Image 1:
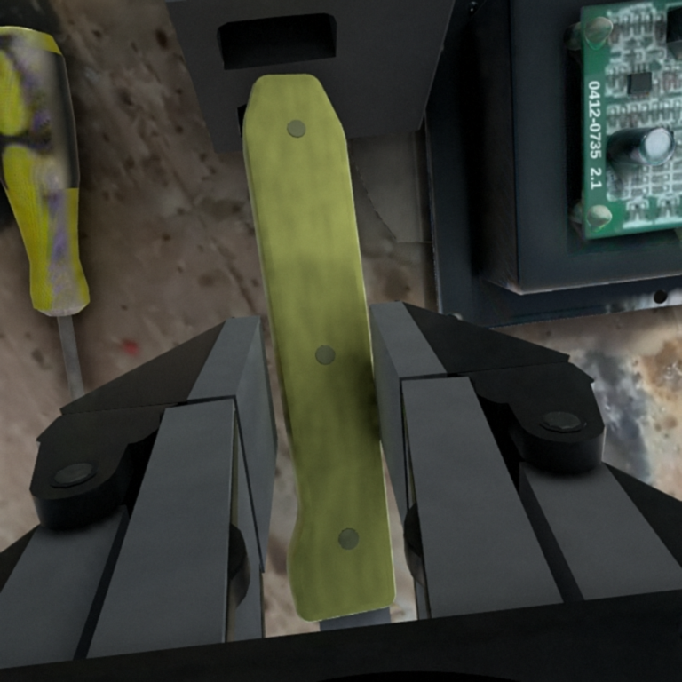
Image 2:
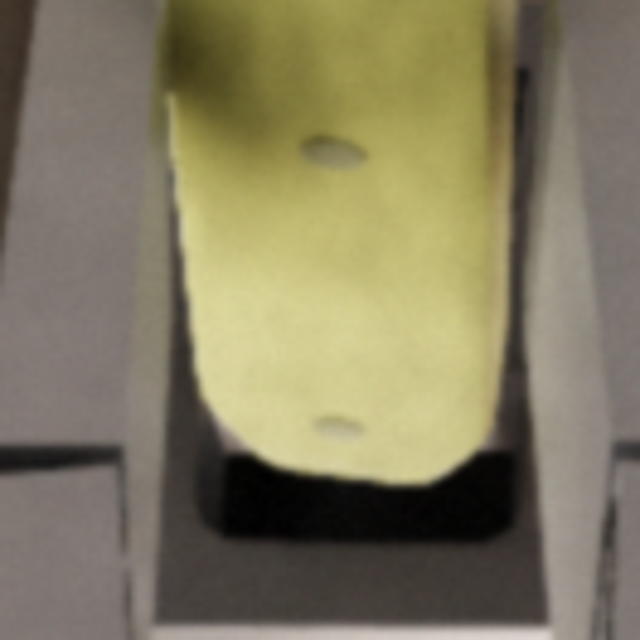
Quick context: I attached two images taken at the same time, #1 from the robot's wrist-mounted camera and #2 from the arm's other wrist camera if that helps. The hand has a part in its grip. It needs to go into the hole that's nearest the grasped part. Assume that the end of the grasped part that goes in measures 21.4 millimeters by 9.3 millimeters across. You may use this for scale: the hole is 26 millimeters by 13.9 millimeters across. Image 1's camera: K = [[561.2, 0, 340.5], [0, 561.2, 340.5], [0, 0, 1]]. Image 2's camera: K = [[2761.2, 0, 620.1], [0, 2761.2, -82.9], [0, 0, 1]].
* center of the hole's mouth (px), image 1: (278, 41)
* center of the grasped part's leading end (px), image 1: (285, 82)
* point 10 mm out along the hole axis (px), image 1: (283, 80)
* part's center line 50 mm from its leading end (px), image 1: (314, 309)
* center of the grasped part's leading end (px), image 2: (355, 429)
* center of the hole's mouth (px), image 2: (361, 456)
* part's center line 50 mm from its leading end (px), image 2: (353, 148)
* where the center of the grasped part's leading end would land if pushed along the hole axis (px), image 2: (358, 458)
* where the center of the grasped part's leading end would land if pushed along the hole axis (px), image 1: (279, 41)

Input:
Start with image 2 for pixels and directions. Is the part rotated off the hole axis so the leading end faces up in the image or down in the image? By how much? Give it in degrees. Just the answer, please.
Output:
down, 7.3°

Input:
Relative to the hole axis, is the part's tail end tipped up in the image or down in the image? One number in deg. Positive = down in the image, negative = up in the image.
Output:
-7.3

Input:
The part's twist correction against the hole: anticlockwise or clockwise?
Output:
The twist correction is anticlockwise.

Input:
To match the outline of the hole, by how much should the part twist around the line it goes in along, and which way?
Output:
Anticlockwise, 6.6°.

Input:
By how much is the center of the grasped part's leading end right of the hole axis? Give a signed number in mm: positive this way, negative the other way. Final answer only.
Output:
-0.2

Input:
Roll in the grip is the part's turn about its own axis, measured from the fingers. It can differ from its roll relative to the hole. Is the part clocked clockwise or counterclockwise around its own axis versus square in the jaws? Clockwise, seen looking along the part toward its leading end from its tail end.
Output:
clockwise

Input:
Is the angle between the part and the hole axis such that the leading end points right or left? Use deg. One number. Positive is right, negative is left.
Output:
-0.7

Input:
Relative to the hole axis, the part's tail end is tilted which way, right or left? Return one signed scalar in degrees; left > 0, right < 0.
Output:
-0.7
